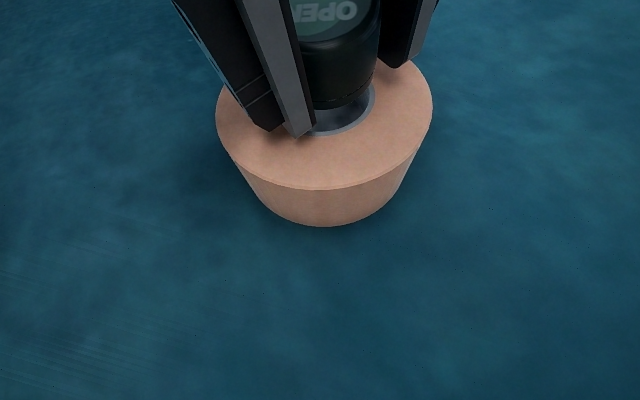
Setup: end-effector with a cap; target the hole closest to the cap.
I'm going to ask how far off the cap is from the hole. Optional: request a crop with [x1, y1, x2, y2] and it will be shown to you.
[200, 0, 410, 210]
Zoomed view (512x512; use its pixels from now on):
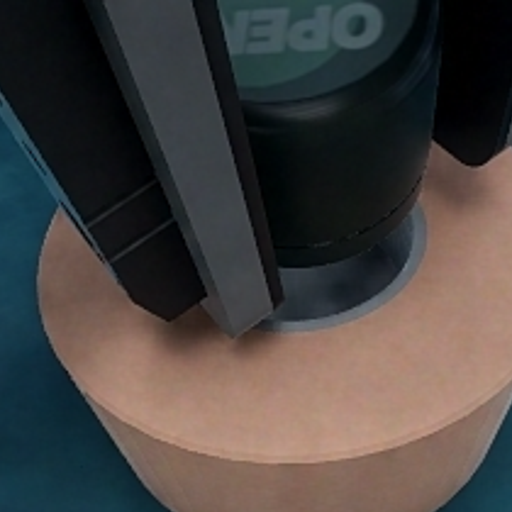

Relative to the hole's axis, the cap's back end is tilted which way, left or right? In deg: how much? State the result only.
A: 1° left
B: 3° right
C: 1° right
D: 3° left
D

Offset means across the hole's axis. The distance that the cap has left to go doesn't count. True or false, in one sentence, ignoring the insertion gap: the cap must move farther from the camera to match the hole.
False, it must not move farther from the camera.

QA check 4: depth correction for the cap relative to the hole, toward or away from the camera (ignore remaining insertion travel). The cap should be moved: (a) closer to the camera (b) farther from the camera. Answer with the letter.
a

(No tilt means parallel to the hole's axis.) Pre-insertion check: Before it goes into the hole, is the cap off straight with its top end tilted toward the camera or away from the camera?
Its top end is tilted 8° toward the camera.

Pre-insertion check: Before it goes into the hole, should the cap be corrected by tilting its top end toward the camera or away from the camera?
Its top end should be tilted 8° away from the camera.

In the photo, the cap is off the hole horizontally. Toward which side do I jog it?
The left side

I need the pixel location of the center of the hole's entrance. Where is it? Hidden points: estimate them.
(295, 230)

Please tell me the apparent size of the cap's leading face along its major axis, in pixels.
236 px

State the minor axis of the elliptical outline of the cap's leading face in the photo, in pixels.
181 px

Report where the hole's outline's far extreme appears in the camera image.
(292, 155)

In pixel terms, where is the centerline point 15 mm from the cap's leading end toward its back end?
(292, 49)

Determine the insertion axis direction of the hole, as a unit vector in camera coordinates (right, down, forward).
[0.06, 0.44, 0.90]

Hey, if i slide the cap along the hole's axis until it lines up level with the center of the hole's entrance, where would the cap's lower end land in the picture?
(307, 213)

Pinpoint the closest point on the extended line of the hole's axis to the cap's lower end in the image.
(292, 190)

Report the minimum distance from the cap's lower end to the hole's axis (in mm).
3.6 mm
